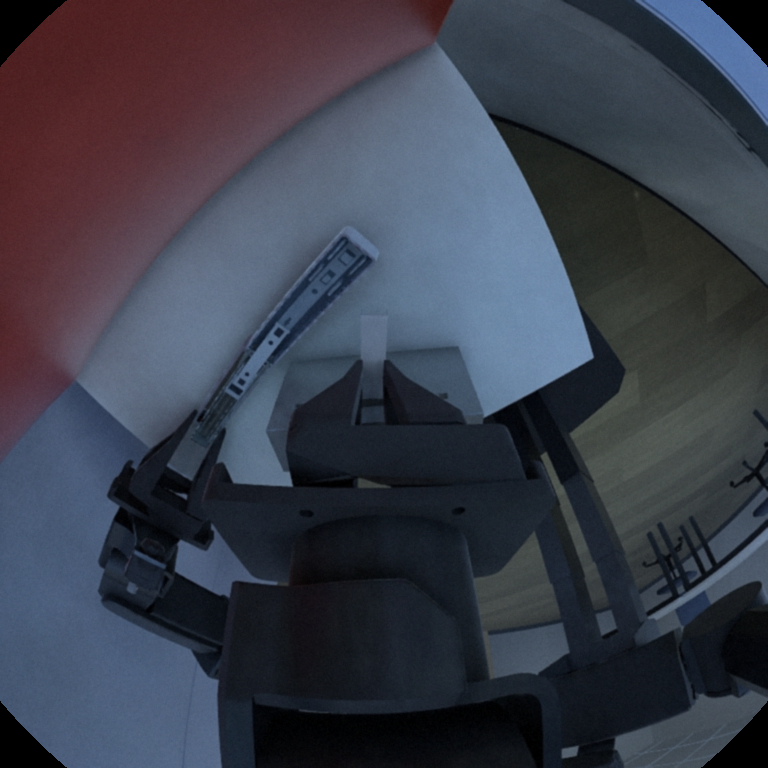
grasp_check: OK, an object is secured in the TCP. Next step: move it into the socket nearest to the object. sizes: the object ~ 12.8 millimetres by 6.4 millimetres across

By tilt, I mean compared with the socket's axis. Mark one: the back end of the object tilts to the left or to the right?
right
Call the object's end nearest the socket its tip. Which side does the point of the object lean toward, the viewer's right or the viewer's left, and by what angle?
The viewer's left, 7°
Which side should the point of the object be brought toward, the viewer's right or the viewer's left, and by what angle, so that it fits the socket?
The viewer's right, 7°
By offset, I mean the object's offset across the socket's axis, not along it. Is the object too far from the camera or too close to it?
Too far from the camera, by 1.8 mm.
